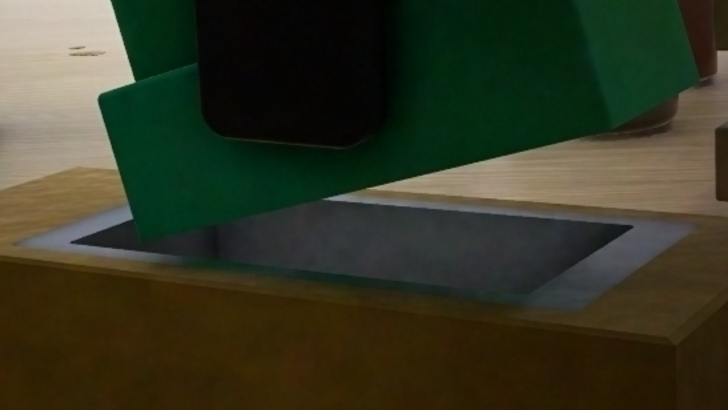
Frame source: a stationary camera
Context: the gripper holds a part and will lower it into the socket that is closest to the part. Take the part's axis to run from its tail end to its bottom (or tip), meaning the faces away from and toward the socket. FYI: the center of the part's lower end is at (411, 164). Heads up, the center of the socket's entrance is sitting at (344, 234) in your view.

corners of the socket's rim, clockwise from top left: (66, 243), (210, 190), (636, 225), (527, 295)
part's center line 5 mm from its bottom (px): (400, 124)
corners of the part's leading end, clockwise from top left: (137, 243), (268, 188), (702, 80), (611, 130)
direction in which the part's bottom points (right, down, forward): [0.29, 0.96, 0.02]
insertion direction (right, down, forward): [0.07, 0.98, 0.17]
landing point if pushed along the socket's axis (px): (415, 252)
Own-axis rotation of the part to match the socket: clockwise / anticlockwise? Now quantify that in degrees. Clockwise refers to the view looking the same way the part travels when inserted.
1 degree clockwise
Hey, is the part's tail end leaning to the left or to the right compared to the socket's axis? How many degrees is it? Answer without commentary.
14 degrees left
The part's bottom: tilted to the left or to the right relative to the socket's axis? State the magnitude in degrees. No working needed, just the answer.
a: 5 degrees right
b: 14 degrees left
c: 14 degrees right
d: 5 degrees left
c
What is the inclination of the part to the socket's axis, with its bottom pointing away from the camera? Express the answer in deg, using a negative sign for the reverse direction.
-7
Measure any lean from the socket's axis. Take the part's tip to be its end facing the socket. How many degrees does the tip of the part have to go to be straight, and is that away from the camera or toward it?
7°, away from the camera
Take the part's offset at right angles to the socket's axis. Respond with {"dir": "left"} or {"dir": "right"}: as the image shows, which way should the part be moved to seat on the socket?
{"dir": "left"}
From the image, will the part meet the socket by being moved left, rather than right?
Yes
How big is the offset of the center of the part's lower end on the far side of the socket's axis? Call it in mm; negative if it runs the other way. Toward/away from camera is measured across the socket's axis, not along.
-10.4
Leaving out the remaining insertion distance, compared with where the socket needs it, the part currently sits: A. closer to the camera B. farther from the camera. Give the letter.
A
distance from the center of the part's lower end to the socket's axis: 13.6 mm
